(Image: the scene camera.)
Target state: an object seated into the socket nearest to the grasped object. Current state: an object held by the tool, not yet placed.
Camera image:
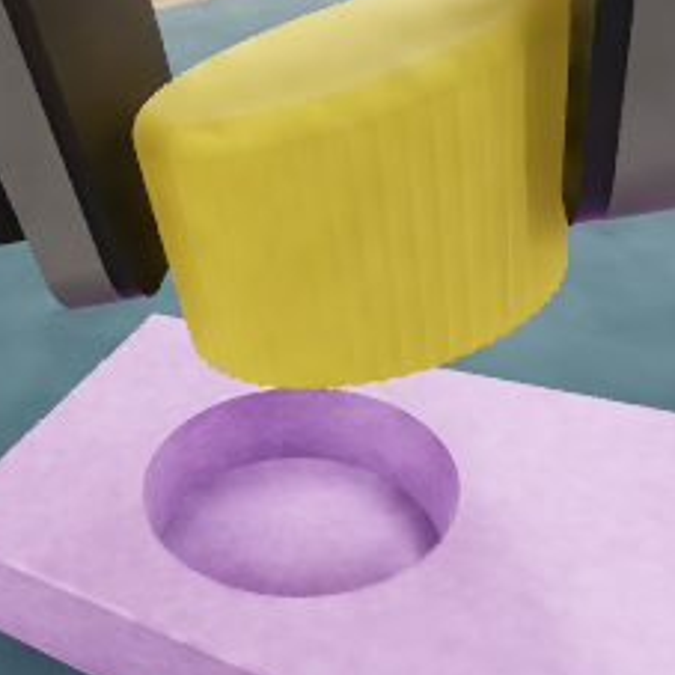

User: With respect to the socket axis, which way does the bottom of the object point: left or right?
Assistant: right
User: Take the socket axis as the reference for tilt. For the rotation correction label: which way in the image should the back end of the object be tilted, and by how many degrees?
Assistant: Right, 10°
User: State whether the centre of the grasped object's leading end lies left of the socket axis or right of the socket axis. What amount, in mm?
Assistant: right, 5.8 mm
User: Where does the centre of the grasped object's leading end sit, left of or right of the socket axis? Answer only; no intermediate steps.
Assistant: right
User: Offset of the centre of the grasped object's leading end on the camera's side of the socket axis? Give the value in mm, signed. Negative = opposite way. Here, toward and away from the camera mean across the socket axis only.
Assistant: 0.2
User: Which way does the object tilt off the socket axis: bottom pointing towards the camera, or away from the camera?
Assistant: towards
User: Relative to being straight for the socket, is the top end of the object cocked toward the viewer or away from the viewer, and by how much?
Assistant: Away from the viewer, 3°
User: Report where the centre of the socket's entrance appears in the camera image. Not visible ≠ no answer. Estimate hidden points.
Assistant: (293, 477)
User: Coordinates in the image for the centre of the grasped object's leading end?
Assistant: (362, 290)
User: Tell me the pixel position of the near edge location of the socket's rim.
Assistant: (285, 597)
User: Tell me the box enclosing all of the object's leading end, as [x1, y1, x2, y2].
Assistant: [191, 209, 566, 392]
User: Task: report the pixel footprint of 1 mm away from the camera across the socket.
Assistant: 6.4
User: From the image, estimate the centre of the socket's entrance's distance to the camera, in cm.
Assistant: 8.2 cm
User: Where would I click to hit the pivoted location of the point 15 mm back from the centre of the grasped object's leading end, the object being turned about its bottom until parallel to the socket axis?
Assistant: (374, 95)
